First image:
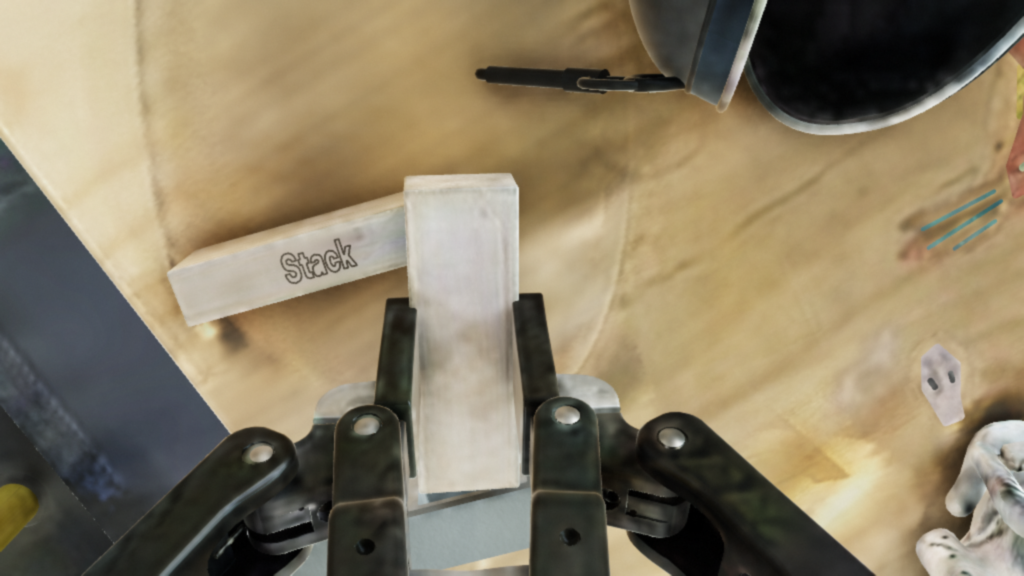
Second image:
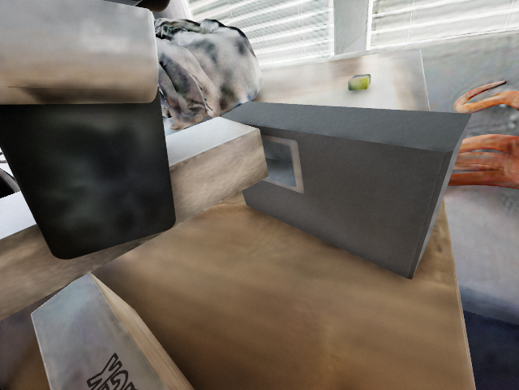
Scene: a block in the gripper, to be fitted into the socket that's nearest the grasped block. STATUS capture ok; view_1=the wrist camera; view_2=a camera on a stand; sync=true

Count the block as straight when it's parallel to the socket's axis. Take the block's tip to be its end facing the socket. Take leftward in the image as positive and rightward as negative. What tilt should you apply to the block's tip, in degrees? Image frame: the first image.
-12.0°
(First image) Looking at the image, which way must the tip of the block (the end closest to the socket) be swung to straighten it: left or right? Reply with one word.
right
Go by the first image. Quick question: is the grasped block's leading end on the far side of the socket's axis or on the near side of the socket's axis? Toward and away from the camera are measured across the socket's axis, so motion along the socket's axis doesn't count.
Near side
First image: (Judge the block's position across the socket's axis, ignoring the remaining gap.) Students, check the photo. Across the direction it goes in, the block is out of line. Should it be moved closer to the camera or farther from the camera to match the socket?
Farther
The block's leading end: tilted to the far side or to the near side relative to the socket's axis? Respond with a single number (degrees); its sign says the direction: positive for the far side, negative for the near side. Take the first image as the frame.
5.2
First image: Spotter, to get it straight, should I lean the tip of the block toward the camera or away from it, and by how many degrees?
Toward the camera, 5.2°
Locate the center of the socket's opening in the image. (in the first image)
(466, 477)
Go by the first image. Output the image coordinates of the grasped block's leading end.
(468, 475)
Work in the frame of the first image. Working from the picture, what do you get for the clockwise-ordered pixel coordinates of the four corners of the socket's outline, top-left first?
(419, 474), (511, 451), (516, 481), (417, 505)
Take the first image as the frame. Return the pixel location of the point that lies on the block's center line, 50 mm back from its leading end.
(462, 288)
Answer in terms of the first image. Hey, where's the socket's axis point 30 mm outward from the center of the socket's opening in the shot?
(437, 375)
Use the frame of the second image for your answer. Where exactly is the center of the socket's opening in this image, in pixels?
(262, 159)
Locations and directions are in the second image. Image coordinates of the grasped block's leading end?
(242, 144)
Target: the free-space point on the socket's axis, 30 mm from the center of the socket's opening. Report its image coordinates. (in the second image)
(194, 213)
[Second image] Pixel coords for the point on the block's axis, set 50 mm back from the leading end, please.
(65, 223)
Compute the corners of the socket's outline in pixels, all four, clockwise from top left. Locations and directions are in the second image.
(231, 133), (289, 144), (296, 187), (243, 170)
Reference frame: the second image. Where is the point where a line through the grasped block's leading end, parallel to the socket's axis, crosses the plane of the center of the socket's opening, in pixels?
(253, 136)
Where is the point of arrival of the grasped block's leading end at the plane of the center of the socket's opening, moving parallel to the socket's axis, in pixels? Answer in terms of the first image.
(473, 492)
